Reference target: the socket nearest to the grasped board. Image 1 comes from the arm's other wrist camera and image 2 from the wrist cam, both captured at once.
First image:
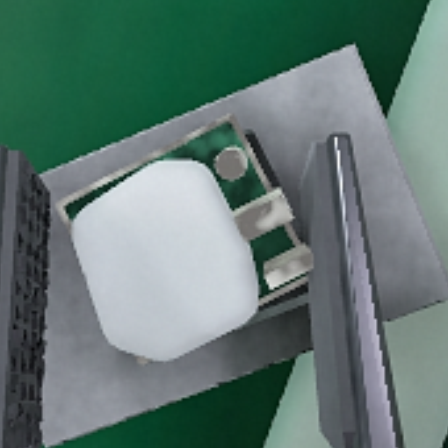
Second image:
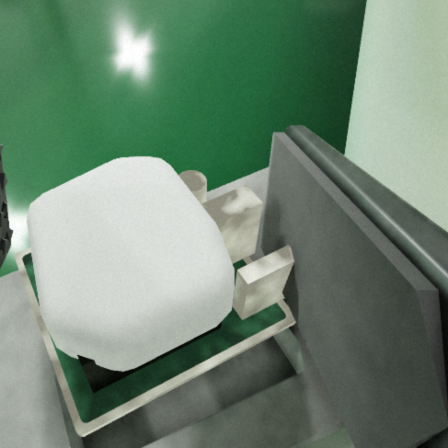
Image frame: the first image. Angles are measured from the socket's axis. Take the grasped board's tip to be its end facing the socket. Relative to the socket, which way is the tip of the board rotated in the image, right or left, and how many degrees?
Left, 6.4 degrees
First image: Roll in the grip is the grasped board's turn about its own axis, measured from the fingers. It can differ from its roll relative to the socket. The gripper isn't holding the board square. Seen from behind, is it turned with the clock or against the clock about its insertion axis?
It's turned against the clock.
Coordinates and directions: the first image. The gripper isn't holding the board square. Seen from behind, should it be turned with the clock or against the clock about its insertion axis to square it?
It should be turned with the clock.
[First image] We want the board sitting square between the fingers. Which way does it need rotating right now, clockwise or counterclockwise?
It needs rotating clockwise, by 25.4°.
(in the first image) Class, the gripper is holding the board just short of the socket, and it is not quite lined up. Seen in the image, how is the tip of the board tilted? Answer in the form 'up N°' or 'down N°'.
up 3.0°
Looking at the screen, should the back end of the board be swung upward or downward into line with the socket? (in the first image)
upward
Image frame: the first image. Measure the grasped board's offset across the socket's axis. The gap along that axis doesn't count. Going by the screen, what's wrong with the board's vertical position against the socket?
It's high
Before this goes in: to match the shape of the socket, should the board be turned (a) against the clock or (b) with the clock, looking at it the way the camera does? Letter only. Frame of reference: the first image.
b
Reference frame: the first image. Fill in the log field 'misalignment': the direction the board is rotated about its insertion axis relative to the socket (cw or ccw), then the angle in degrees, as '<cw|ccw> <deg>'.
ccw 5.0
